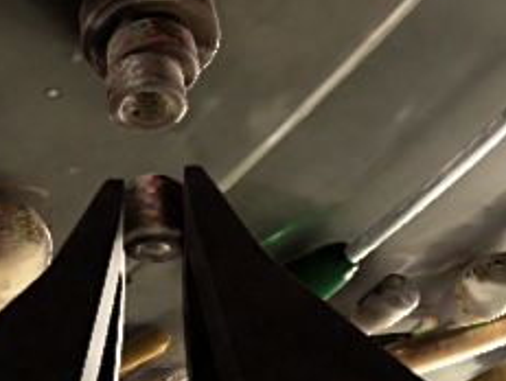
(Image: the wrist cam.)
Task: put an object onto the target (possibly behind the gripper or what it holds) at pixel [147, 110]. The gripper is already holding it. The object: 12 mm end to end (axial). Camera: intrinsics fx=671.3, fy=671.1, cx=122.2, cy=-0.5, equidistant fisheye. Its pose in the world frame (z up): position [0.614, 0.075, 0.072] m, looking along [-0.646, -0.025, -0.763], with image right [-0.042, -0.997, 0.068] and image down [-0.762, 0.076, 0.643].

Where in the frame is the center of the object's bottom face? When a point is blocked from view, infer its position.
(153, 189)
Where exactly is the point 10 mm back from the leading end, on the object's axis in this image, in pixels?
(154, 238)
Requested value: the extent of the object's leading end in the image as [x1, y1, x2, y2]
[121, 171, 185, 205]
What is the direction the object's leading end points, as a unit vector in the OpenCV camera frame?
[0.02, -0.66, 0.75]
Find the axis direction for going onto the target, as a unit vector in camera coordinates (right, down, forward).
[-0.07, -0.64, 0.76]
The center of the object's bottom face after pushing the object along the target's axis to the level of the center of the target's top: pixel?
(143, 104)
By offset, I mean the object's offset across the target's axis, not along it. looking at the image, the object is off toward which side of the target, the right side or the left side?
the left side
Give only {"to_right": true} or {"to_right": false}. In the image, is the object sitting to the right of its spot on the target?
{"to_right": false}
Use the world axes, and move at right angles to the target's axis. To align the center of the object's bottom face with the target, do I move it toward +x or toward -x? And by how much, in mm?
2 mm -x
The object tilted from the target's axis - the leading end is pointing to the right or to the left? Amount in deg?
5.3° right
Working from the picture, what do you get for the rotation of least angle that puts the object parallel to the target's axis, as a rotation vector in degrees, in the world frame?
[5, 1, 0]
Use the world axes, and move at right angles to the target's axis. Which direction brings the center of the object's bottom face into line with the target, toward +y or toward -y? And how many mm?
1 mm -y
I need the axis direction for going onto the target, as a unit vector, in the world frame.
[0.00, 0.00, -1.00]
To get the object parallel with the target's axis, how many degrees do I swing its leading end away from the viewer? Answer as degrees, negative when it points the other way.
+0.6
